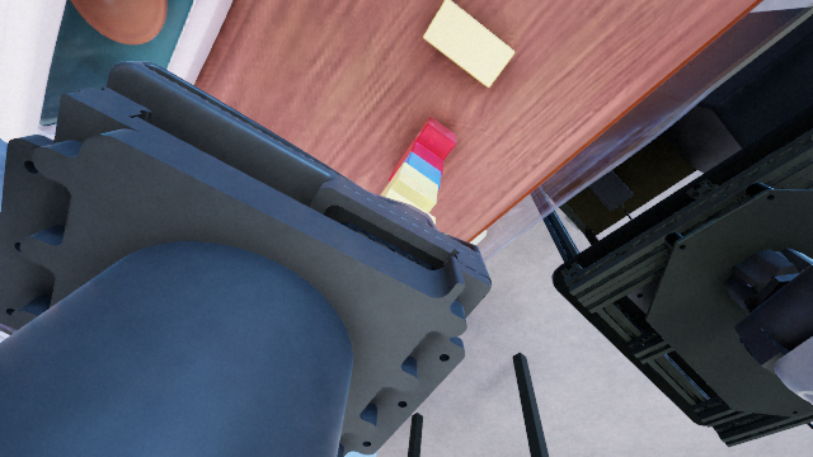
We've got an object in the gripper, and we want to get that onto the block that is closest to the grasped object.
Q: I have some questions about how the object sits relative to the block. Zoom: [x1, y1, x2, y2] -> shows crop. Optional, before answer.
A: [320, 160, 460, 300]
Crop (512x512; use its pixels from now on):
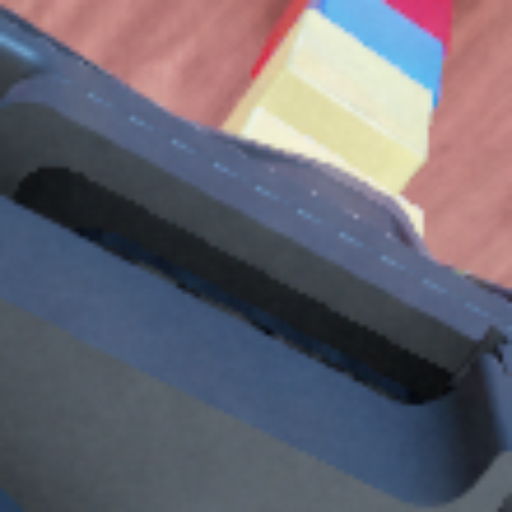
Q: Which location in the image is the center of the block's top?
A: (306, 177)
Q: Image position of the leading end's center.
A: (289, 234)
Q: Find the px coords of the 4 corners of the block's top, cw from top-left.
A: (285, 59), (430, 159), (326, 285), (188, 195)
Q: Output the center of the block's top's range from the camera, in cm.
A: 21.5 cm
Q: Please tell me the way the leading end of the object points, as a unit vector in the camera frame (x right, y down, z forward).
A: [0.10, -0.38, 0.92]
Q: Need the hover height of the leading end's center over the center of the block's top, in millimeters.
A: 29.3 mm
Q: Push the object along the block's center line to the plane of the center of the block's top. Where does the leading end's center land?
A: (313, 153)
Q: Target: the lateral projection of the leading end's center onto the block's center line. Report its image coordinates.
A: (282, 260)
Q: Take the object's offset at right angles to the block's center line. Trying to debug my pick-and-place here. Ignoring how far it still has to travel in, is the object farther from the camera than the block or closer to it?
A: Closer
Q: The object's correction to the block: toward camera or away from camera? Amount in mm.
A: Away from camera, 4.6 mm.
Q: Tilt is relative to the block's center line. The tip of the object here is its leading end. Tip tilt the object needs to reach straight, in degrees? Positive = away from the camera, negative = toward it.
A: -6°
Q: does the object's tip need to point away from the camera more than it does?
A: no
